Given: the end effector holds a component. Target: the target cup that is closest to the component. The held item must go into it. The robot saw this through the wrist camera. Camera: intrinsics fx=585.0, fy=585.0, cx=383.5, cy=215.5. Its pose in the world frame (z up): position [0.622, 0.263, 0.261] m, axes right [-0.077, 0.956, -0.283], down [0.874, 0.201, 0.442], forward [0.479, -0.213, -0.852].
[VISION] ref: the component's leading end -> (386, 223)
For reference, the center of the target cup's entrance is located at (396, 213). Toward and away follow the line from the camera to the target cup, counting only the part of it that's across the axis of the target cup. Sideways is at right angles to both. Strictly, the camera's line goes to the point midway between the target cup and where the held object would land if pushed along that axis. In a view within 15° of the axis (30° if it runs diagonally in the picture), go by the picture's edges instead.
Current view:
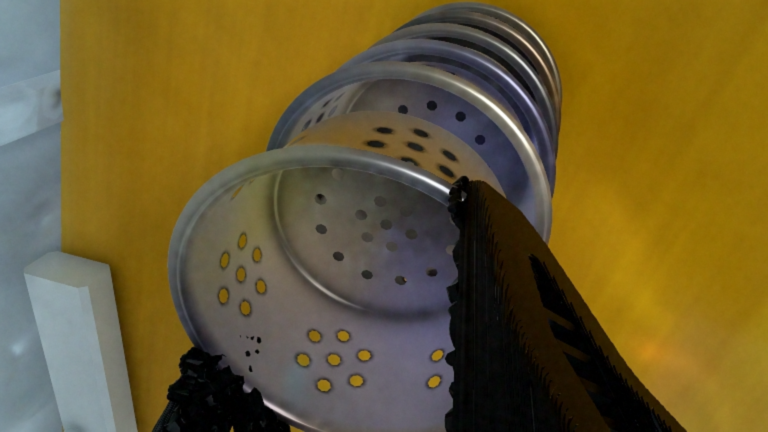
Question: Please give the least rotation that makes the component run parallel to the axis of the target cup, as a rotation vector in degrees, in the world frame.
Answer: [4, -5, 0]
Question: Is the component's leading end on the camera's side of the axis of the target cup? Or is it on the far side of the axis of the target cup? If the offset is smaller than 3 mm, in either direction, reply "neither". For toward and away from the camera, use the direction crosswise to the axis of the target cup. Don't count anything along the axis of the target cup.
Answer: neither
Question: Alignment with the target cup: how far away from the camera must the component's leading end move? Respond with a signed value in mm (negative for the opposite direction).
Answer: -0.6
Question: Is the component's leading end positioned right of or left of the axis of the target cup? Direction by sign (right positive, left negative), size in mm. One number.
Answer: -0.8
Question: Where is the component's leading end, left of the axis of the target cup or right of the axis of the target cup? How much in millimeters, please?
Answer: 0.8 mm left
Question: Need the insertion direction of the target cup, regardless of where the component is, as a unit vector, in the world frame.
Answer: [0.00, 0.00, -1.00]
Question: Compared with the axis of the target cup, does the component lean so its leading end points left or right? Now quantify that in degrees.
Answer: 6° left
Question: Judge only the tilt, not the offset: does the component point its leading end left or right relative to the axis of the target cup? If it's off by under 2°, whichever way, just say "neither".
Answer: left
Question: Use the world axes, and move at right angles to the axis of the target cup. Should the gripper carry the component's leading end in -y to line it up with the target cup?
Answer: no
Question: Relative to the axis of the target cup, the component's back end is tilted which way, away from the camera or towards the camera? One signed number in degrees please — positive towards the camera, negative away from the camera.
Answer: -3
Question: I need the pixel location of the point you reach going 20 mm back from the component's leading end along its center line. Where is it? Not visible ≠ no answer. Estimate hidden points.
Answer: (366, 274)
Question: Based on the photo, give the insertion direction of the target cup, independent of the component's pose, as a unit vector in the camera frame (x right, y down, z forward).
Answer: [0.28, -0.44, 0.85]
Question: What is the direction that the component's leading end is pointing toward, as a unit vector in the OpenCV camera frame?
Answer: [0.22, -0.53, 0.82]
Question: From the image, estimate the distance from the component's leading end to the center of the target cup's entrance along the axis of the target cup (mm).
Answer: 5.5
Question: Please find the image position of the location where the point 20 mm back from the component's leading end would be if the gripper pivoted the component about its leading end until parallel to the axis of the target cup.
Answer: (360, 266)
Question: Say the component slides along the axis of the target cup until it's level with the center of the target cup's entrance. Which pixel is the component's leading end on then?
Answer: (392, 213)
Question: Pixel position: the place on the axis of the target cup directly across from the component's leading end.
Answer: (390, 223)
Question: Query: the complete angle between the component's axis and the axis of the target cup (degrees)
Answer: 7
